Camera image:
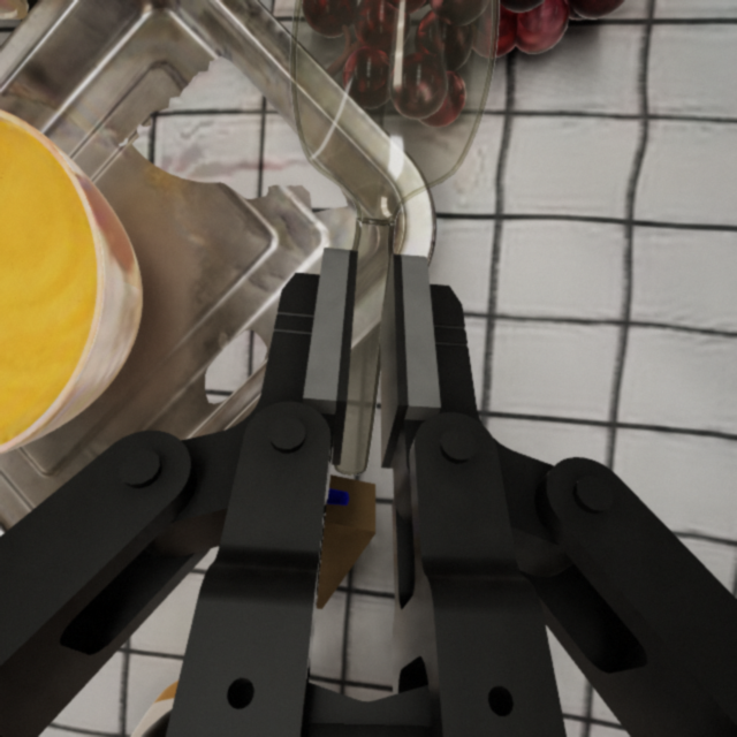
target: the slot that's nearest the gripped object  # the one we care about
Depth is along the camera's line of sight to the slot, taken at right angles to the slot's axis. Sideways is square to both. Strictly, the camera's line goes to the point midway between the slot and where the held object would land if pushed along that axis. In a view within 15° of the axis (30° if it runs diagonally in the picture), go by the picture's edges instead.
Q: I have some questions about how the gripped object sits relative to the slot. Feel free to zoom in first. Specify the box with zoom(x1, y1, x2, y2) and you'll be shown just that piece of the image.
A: zoom(250, 390, 430, 570)
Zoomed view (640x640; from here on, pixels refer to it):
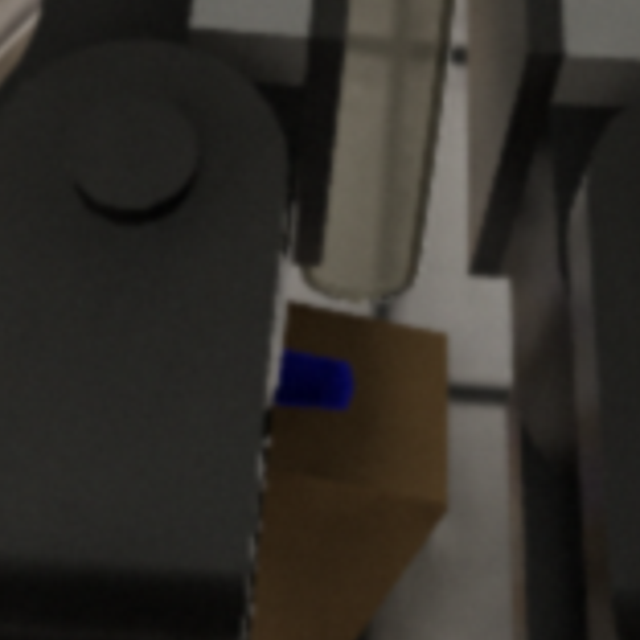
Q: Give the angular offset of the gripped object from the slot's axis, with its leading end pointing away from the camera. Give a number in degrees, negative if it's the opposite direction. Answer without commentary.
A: 7
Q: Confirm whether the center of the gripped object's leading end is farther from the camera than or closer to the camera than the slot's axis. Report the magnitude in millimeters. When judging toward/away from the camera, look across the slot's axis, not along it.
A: 10.4 mm farther
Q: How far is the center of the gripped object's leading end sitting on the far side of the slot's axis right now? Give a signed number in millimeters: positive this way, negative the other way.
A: 10.4
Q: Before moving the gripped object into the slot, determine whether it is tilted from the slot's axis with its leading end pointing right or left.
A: Right
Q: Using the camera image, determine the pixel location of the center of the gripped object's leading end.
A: (356, 300)
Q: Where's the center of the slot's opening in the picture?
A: (267, 373)
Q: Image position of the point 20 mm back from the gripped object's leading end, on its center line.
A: (369, 156)
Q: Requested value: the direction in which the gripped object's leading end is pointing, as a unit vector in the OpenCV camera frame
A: [-0.08, 0.72, 0.69]
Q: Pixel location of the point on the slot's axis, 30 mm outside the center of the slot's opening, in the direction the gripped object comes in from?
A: (382, 152)
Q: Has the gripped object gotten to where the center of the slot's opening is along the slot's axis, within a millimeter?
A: Yes
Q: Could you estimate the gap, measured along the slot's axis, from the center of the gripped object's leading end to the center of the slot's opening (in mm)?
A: 0.7
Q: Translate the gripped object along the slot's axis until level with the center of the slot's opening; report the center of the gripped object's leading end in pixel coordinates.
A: (353, 305)
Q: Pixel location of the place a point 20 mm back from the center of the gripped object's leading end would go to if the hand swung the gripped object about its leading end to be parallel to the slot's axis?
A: (433, 161)
